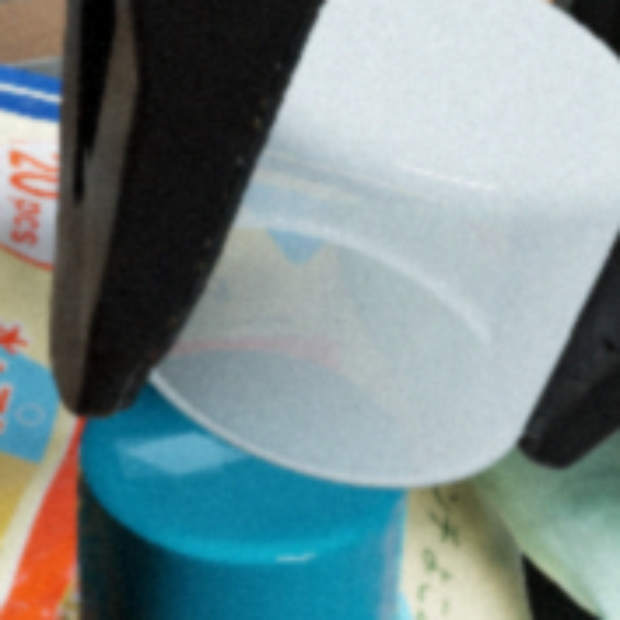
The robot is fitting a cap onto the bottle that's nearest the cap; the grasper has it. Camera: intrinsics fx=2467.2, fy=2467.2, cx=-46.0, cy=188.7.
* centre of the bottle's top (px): (244, 440)
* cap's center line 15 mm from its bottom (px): (378, 186)
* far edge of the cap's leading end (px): (320, 226)
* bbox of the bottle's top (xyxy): [80, 340, 410, 553]
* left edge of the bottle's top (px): (79, 428)
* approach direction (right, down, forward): [0.03, 0.82, 0.57]
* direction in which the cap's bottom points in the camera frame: [-0.22, 0.80, 0.55]
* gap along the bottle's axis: 9.2 mm
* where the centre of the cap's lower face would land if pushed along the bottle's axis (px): (310, 437)
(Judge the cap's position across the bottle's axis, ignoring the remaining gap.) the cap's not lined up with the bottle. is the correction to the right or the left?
to the left
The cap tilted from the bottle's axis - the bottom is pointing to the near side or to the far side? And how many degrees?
2 deg to the near side
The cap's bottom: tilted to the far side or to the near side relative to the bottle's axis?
near side
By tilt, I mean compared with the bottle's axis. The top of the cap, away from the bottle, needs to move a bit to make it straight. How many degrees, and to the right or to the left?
14° to the left
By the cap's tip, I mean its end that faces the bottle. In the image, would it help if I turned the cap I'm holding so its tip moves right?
Yes
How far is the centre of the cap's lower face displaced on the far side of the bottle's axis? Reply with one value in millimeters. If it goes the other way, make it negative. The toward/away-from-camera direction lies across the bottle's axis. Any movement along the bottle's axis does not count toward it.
+1.0
